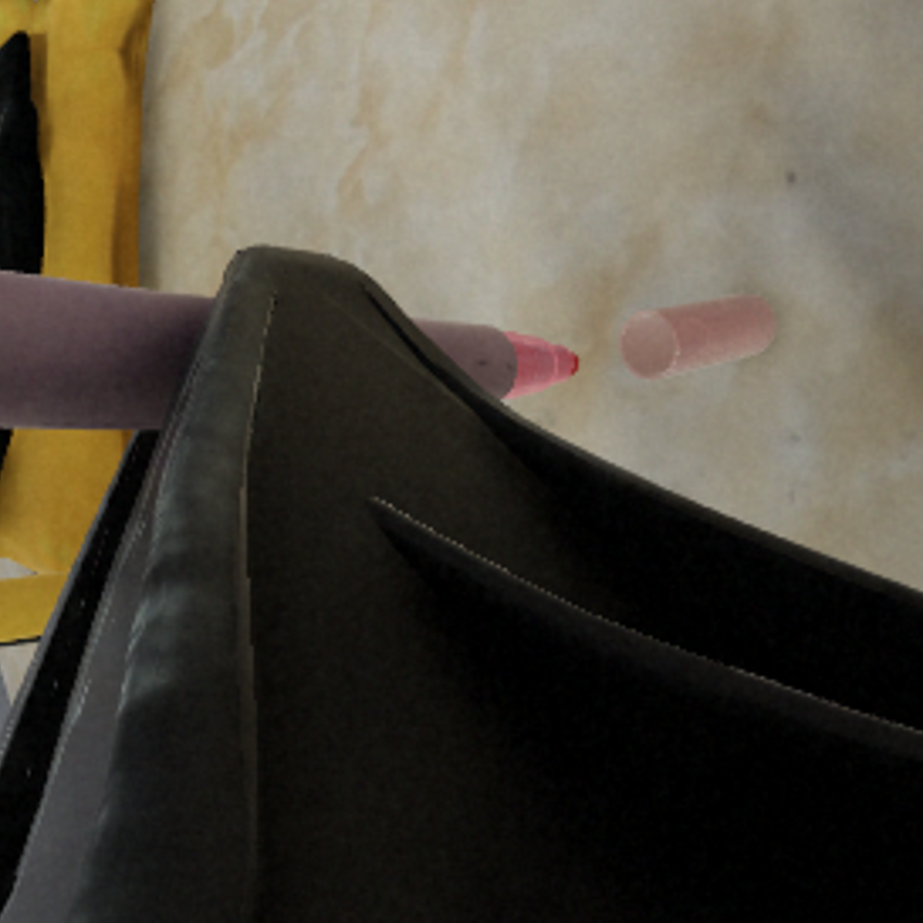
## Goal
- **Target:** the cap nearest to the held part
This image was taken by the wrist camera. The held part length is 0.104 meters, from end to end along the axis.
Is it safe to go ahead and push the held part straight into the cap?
No. Swing the held part's tail end 4° down in the image and 11° away from the camera, pivoting on its leading end. Then push it straight in.

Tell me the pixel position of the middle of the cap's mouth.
[647, 345]

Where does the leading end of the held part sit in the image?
[573, 363]

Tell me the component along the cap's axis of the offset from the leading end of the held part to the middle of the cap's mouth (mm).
23 mm

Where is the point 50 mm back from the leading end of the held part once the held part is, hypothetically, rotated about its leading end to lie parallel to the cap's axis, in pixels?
[314, 405]

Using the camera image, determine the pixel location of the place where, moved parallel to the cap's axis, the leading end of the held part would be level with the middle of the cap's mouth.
[651, 347]

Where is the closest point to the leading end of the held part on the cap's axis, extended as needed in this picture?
[569, 360]

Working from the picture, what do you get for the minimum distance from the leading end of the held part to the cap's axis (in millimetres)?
1 mm
